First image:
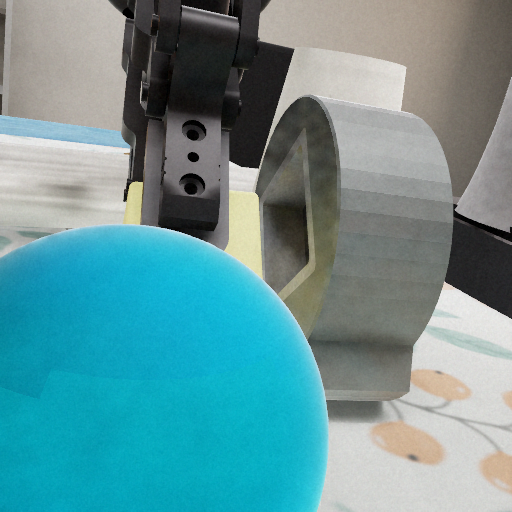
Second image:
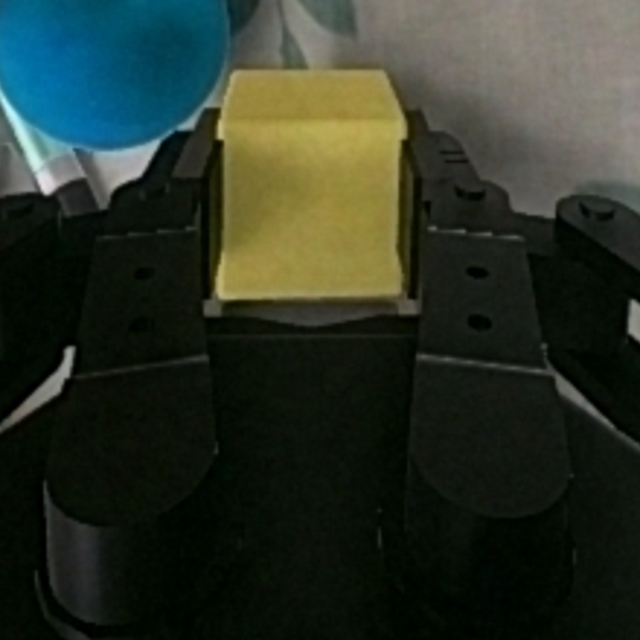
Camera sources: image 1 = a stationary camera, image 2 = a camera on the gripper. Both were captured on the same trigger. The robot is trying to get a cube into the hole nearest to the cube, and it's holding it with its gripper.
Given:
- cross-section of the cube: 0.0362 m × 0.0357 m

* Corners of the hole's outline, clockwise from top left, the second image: [223, 300], [396, 300], [420, 436], [192, 438]
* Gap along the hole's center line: 13.0 mm
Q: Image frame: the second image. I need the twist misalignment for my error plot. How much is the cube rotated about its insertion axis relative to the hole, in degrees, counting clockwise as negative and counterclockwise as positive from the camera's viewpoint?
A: 2°
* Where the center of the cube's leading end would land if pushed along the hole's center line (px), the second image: [307, 306]
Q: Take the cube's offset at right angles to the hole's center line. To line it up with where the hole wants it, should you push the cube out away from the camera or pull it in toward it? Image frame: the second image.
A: Pull in
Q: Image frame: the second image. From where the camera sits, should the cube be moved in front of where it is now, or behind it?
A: in front
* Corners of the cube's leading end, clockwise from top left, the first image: [259, 191], [265, 311], [230, 351], [227, 247]
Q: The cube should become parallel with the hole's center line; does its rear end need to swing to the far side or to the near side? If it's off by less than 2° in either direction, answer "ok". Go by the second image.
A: ok
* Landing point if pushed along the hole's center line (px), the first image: [286, 278]
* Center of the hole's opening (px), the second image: [309, 359]
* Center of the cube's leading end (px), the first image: [244, 274]
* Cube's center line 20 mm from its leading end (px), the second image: [310, 164]
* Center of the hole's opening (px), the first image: [282, 228]
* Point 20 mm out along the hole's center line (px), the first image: [220, 221]
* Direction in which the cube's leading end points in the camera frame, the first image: [0.96, 0.09, 0.28]
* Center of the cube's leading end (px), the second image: [308, 251]
